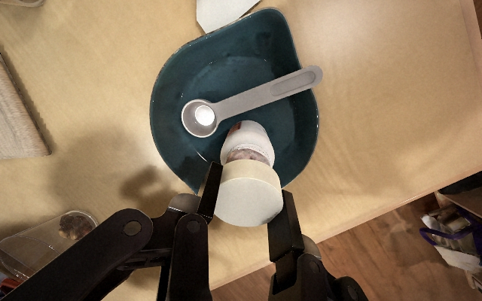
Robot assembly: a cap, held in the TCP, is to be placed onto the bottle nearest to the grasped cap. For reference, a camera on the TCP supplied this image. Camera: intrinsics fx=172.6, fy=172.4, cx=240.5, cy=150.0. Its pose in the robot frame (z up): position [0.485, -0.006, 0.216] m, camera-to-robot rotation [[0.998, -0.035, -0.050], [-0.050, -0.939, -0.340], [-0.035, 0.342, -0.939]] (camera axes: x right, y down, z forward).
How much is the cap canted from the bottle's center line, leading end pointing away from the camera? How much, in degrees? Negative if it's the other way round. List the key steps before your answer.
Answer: If it were straight, the cap would be seen about 31° from end-on
It's seen about 45° from end-on
Its back end leans 45 - 31 = 14° away from the camera, so its leading end points towards the camera
=> -14
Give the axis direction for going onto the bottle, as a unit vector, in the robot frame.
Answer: [0.00, 0.00, -1.00]
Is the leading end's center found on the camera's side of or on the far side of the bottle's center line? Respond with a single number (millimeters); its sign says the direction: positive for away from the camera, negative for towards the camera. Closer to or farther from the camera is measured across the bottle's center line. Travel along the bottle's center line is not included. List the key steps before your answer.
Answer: Leading end at [246, 185], bottle at [246, 171]
Gap along the axis ≈ 21.6 mm
Pushed straight on, it lands at [246, 170]
Its miss has a component of 0.5 px towards the camera
Scale that way ≈ 1.14 px/mm
Offset = 0.5 / 1.14 = 0.4 mm
=> -0.4
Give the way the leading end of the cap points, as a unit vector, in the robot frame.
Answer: [0.03, 0.24, -0.97]
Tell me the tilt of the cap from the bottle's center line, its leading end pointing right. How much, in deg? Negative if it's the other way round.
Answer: +1
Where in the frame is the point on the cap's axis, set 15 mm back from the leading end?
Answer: [245, 203]
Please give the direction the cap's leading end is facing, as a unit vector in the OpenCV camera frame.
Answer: [0.05, -0.56, 0.83]
